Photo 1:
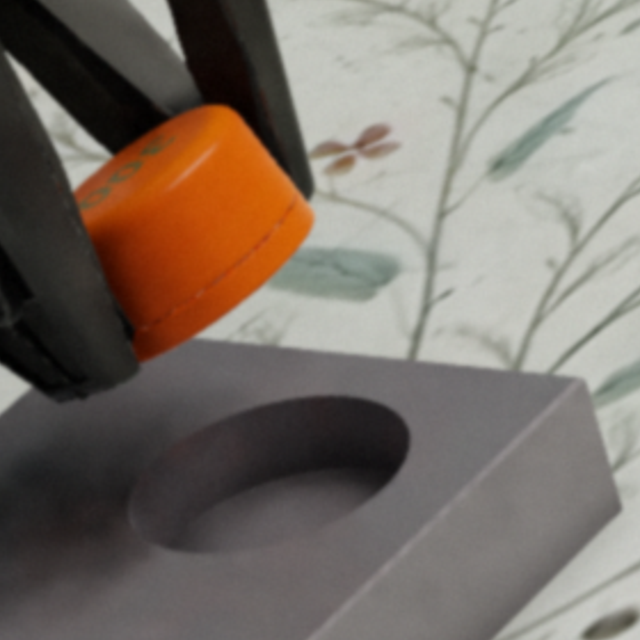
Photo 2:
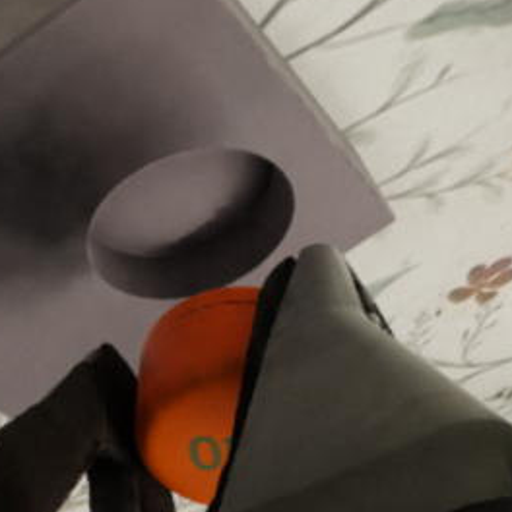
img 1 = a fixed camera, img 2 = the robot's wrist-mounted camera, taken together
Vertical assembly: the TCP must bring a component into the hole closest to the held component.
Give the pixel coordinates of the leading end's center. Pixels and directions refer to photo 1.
(214, 287)
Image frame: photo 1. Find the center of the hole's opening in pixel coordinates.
(268, 473)
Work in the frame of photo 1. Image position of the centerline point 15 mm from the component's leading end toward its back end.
(141, 190)
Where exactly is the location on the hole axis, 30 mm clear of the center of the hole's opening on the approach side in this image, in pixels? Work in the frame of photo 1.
(201, 263)
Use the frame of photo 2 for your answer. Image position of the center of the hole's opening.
(192, 229)
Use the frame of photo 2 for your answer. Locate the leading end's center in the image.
(241, 365)
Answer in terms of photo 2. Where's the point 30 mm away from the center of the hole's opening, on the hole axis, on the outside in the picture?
(245, 371)
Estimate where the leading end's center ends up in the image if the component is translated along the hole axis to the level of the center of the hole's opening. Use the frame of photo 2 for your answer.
(193, 237)
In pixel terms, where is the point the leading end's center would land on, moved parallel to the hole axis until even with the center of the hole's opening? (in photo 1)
(275, 478)
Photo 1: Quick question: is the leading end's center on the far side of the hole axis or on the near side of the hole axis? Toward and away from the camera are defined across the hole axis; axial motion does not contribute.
Near side
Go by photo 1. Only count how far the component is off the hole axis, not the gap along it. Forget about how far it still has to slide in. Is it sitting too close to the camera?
Yes
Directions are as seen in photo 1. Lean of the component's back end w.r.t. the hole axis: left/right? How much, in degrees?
Left, 19°
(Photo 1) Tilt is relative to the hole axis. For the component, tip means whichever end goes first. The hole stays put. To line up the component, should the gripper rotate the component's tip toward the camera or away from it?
Rotate the tip 12° away from the camera.
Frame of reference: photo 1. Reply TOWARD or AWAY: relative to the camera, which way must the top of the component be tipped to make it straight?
TOWARD
